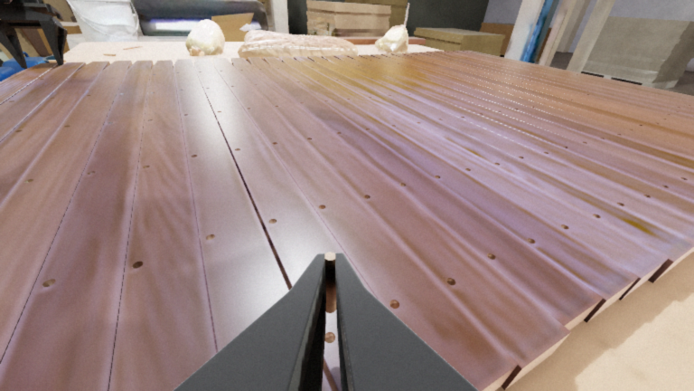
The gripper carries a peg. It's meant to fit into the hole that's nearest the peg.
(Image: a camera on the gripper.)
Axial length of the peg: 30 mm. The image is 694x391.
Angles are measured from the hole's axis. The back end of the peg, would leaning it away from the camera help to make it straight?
No
